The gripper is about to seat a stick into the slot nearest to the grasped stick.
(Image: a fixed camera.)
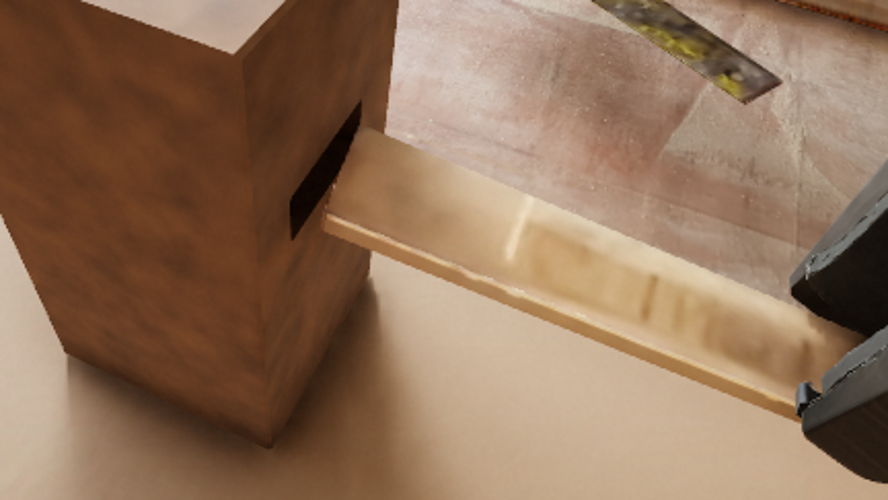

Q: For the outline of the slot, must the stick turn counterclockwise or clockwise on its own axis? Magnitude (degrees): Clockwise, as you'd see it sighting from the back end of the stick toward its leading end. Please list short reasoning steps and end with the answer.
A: Across its leading end, its midline runs from (311, 215) to (357, 131)
Matched to the slot, that would run from (311, 214) to (357, 132)
So it's rolled about 1° counterclockwise
Answer: 1° clockwise

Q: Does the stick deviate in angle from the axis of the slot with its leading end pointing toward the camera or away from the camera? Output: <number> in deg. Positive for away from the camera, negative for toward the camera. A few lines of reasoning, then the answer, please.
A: If it were straight, the stick would be seen about 74° from end-on
It's seen about 81° from end-on
Its back end leans 81 - 74 = 7° away from the camera, so its leading end points toward the camera
Answer: -7

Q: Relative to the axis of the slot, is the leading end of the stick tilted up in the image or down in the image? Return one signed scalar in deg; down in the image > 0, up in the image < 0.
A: -1

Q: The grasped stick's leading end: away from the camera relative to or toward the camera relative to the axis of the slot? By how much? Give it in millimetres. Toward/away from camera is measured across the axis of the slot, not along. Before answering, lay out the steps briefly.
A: Leading end at (335, 171), slot at (327, 168)
Gap along the axis ≈ 2.0 mm
Pushed straight in, it lands at (322, 166)
Its miss has a component of 5.9 px toward the camera
Scale that way ≈ 2.19 px/mm
Offset = 5.9 / 2.19 = 2.7 mm
Answer: 2.7 mm toward

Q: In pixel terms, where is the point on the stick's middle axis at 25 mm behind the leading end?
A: (514, 242)

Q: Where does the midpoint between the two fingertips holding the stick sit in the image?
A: (835, 367)

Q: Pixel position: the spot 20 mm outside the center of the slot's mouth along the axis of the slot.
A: (465, 220)

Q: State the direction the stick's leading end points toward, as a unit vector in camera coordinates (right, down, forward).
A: [-0.93, -0.37, 0.09]

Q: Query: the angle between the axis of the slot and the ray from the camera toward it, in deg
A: 73

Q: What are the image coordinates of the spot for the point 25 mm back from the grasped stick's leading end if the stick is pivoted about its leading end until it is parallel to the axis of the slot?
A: (515, 240)

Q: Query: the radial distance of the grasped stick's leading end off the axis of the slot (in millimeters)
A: 2.7
